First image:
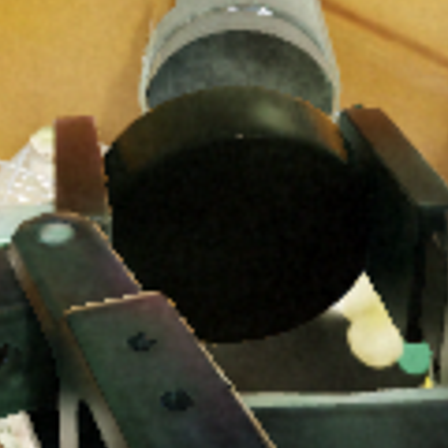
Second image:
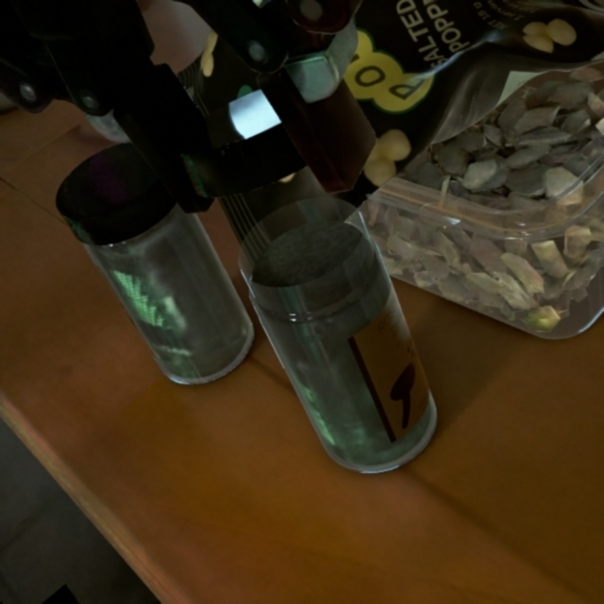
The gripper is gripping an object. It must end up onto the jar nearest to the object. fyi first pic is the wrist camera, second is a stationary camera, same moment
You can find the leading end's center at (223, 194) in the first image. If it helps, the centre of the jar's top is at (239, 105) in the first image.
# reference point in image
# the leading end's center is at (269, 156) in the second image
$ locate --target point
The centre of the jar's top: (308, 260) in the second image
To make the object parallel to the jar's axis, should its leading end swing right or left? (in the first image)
Right

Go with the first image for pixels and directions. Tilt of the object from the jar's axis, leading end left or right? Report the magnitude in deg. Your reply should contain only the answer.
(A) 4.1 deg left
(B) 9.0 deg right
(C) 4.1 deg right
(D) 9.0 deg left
D

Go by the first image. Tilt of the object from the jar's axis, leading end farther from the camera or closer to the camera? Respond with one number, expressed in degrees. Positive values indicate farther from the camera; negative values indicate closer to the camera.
-11.9

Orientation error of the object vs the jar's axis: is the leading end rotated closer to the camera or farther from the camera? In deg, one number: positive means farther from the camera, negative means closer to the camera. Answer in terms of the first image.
-11.9

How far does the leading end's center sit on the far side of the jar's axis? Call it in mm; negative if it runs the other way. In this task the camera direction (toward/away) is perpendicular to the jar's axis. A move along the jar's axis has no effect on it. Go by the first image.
-2.0

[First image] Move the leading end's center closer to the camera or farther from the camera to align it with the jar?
Farther
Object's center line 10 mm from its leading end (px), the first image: (233, 235)
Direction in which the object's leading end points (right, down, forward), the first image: [-0.03, -0.52, 0.85]
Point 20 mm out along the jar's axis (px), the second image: (287, 210)
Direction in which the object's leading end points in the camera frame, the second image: [0.37, 0.82, 0.43]
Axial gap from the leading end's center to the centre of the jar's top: 40.8 mm
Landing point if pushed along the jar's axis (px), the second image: (315, 265)
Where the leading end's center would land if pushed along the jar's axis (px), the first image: (223, 96)
